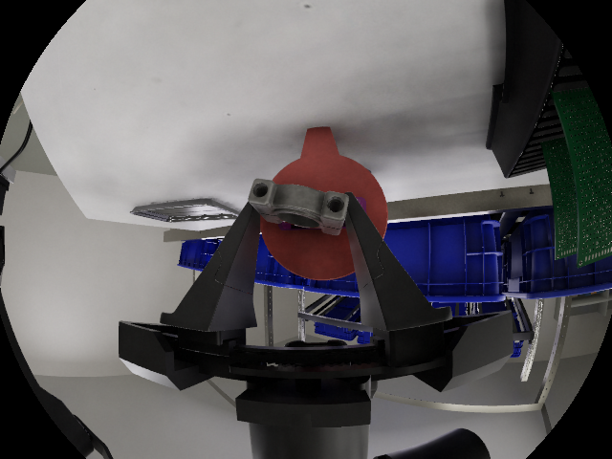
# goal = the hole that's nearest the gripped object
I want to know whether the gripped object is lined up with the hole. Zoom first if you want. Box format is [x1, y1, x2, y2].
[190, 120, 390, 320]
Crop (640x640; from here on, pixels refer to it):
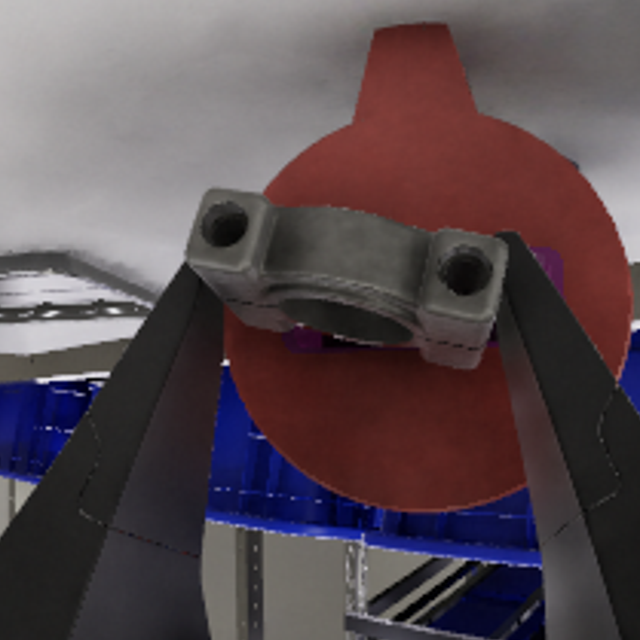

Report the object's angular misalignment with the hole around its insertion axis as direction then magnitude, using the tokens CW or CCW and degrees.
CW 13

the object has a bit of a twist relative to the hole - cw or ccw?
cw

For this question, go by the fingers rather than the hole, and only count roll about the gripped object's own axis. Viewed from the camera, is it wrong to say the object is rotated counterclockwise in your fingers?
Yes

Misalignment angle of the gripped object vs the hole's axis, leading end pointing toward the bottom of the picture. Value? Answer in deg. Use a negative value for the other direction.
6

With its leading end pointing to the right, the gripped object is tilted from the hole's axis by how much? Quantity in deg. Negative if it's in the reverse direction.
-6

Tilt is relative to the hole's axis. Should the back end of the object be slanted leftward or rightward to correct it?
It should be slanted leftward.

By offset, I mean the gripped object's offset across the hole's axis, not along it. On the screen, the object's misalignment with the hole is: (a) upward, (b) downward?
(b) downward

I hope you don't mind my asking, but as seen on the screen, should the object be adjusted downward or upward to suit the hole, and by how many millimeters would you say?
Upward, 4 mm
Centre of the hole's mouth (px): (420, 298)
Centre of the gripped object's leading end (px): (362, 316)
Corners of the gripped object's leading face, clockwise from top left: (259, 264), (486, 308), (473, 373), (242, 325)
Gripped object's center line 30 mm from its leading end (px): (345, 265)
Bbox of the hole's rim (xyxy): [294, 248, 554, 349]
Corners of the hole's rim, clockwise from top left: (294, 261), (548, 248), (554, 339), (294, 349)
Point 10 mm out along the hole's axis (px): (415, 288)

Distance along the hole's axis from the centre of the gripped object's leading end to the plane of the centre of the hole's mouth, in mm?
Hard to tell from nearly end-on: roughly 0 to 15 mm. A side view would settle it.
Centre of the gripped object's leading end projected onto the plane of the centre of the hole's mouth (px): (365, 318)
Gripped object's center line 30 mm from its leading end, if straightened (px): (327, 286)
